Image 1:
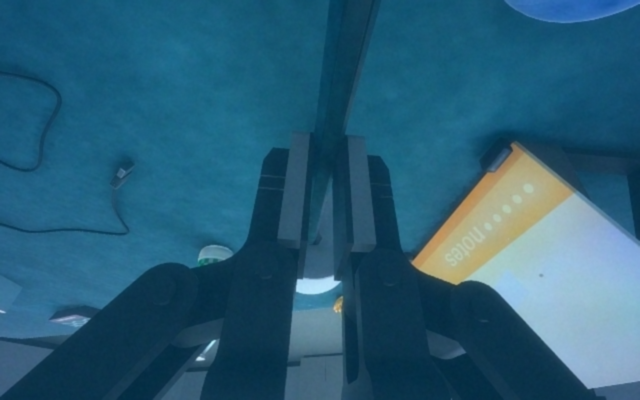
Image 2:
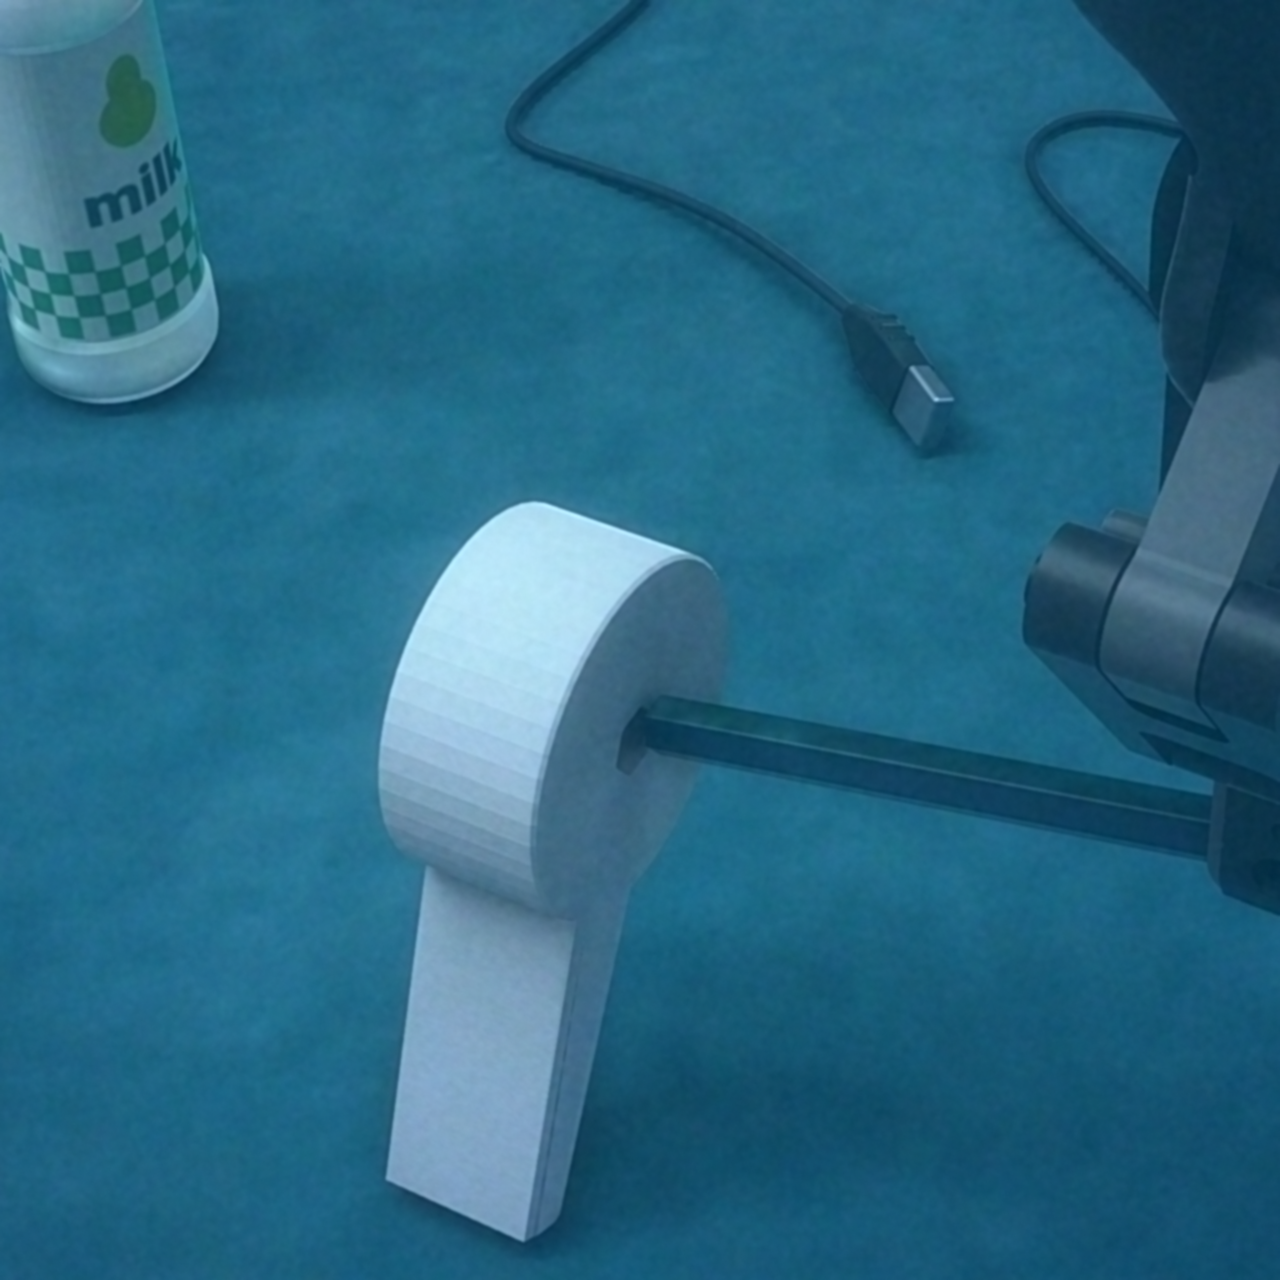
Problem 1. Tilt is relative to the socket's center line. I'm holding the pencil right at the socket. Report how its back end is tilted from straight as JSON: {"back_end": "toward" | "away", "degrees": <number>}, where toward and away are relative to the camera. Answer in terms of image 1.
{"back_end": "toward", "degrees": 13}
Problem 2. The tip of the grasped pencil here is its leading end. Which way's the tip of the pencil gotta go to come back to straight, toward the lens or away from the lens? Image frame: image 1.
Toward
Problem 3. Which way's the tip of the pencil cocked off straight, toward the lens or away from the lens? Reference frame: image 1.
Away
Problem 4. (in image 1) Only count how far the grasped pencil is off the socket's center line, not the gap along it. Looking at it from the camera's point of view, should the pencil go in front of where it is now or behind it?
behind
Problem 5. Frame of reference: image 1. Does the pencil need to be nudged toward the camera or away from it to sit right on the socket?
Away from it
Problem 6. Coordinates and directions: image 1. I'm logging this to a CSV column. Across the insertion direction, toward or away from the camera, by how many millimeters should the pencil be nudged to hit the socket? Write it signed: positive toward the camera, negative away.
-1.8
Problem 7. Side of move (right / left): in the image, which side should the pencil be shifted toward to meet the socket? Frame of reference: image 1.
Right
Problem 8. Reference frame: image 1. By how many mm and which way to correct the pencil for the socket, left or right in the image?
2.5 mm right
